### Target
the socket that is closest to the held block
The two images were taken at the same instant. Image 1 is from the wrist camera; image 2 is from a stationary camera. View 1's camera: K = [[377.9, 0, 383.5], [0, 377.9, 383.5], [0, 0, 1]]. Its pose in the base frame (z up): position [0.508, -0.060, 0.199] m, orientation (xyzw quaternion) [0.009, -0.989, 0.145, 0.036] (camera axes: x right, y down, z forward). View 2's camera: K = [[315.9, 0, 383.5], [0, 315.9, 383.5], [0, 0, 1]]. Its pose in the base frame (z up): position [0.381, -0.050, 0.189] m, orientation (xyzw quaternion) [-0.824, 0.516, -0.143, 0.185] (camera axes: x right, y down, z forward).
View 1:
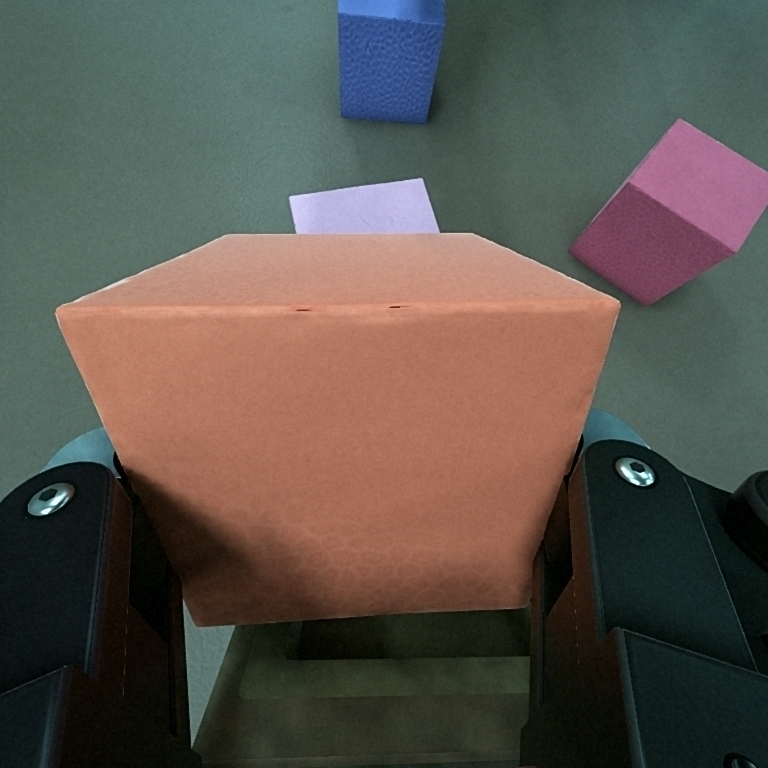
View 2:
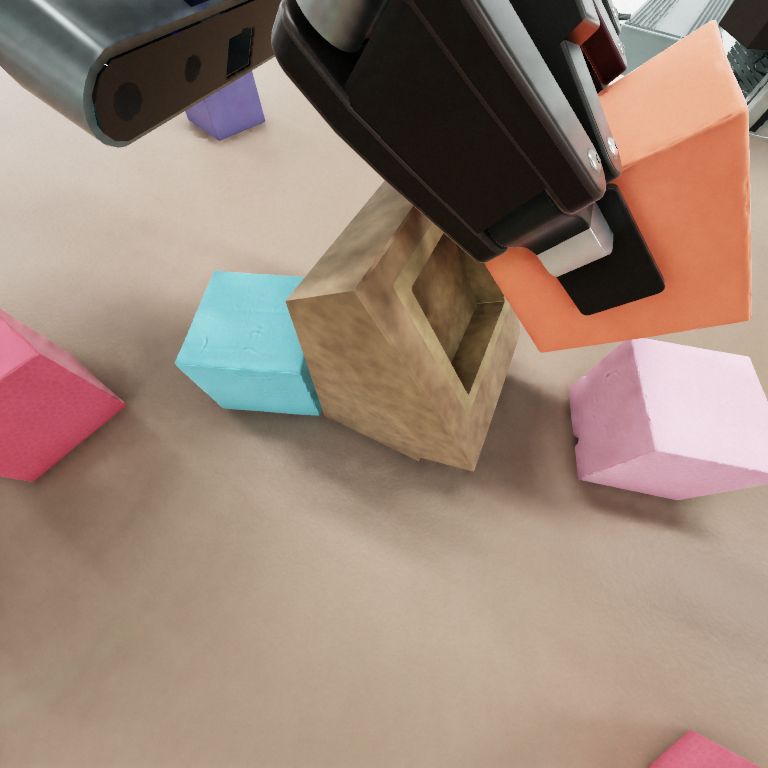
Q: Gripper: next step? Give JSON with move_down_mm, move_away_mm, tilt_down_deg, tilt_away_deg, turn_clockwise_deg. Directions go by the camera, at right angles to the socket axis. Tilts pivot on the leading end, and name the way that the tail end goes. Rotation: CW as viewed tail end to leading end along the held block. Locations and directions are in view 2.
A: {"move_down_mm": 14.1, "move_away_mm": -11.8, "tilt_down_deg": 12, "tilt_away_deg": 4, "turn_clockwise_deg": 1}
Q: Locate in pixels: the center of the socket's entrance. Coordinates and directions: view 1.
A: [423, 546]
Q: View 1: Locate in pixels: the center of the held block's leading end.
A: [363, 498]
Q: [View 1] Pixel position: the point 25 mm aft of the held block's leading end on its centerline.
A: [360, 417]
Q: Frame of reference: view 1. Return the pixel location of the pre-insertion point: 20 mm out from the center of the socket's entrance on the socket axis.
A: [429, 485]
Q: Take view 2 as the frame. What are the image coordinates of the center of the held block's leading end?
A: [522, 255]
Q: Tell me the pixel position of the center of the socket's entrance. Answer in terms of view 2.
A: [469, 296]
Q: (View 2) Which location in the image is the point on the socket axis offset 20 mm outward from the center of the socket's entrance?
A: [516, 292]
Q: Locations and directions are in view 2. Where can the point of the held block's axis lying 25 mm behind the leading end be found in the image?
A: [591, 228]
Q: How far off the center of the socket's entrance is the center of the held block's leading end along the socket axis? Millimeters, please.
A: 19.0 mm
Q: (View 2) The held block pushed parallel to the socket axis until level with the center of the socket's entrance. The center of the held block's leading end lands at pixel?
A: [478, 262]
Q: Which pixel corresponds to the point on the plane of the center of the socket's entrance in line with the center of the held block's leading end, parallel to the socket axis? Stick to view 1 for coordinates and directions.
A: [361, 558]
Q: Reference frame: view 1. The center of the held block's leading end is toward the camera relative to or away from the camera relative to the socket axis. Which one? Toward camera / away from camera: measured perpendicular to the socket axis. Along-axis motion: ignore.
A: toward
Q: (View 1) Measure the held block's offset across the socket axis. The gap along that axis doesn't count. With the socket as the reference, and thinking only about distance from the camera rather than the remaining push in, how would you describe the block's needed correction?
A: Further from the camera
